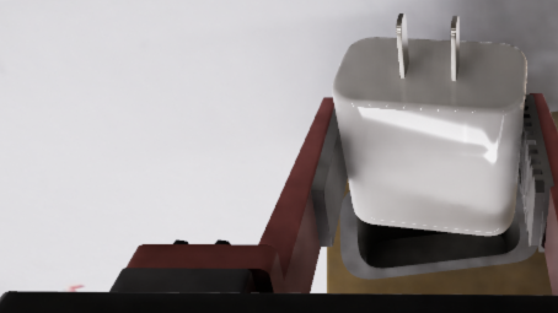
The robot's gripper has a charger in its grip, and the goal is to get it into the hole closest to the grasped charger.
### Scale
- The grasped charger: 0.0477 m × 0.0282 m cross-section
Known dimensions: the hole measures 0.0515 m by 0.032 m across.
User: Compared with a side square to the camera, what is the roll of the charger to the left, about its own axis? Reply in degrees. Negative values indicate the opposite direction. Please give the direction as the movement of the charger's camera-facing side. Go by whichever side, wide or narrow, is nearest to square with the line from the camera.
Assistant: 10

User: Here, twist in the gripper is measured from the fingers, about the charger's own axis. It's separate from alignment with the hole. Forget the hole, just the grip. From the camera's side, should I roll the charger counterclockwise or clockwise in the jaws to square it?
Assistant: counterclockwise

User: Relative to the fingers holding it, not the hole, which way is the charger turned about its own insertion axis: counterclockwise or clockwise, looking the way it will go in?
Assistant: Clockwise

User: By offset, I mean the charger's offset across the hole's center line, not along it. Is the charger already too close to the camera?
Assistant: Yes

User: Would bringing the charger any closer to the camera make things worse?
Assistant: Yes

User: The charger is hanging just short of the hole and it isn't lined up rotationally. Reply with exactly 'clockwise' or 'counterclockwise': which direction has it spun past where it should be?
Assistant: clockwise

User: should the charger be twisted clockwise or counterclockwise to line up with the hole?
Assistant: counterclockwise
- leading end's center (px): [435, 197]
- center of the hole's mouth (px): [436, 220]
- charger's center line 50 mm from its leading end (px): [429, 65]
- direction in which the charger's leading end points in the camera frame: [0.07, 0.72, 0.69]
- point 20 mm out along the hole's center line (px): [433, 179]

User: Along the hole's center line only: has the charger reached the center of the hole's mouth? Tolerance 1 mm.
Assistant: no
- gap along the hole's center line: 15.5 mm
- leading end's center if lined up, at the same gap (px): [434, 189]
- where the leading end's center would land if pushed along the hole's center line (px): [437, 229]
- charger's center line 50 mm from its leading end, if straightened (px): [427, 66]
